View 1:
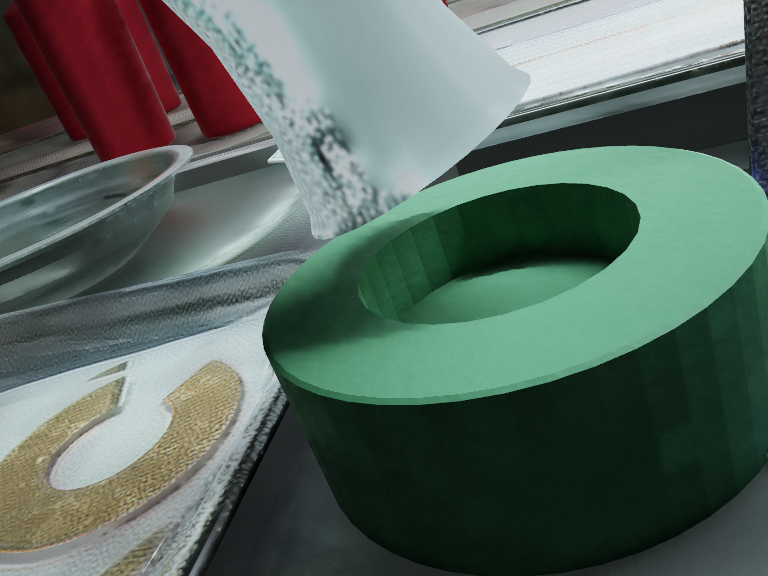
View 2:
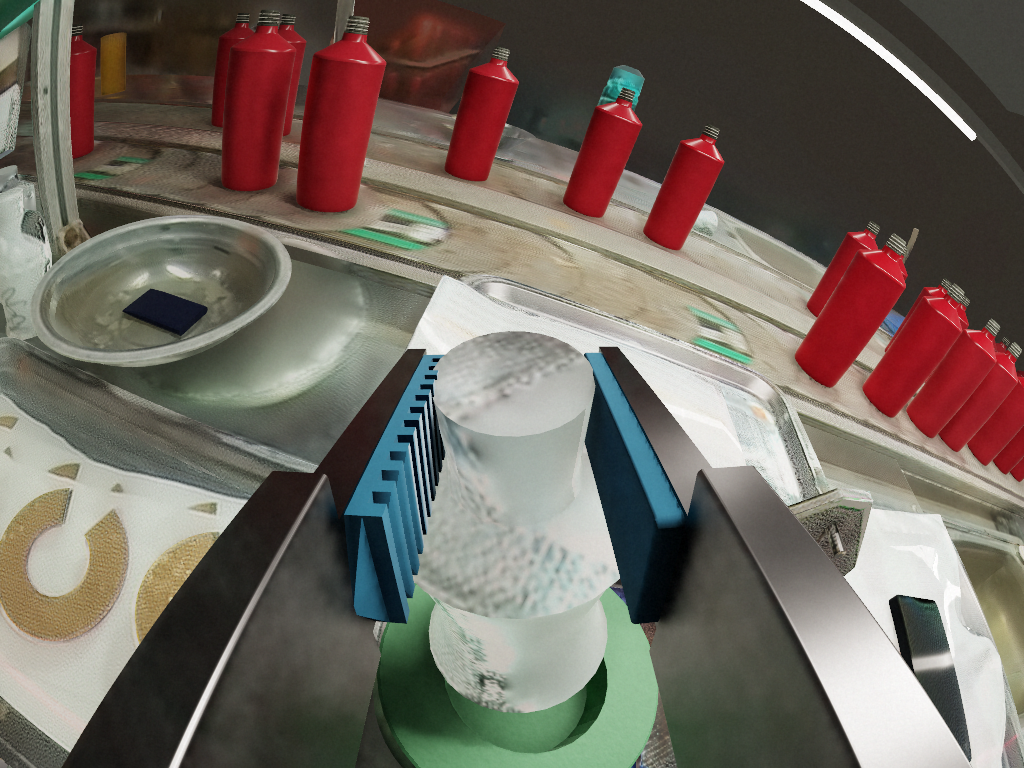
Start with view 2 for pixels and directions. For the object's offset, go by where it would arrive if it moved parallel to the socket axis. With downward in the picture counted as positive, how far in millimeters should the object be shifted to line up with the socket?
+9 mm

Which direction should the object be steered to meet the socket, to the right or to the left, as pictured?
It should be steered to the right.

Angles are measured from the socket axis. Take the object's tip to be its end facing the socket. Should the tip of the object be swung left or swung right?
It should be swung left.
